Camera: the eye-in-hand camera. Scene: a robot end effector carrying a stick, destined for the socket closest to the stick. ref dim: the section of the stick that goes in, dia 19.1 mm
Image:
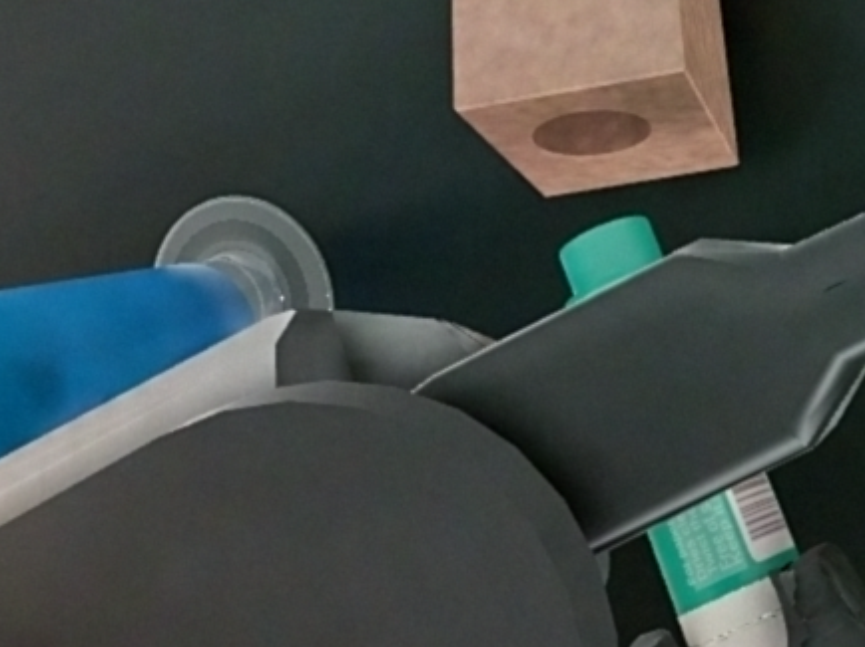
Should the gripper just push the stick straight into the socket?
Not yet. Tilt the stick's rear end 17 degrees left, pivoting on its leading end. Shift the stick 15.2 mm away from the camera. Then guide it straight in.
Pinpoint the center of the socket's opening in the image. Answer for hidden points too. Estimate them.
[592, 133]
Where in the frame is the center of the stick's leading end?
[604, 237]
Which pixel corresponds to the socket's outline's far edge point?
[593, 155]
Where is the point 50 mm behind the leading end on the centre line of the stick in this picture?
[725, 550]
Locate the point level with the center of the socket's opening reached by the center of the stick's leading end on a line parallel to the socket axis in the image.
[594, 100]
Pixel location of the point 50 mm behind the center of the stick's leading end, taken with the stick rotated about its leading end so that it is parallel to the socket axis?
[626, 576]
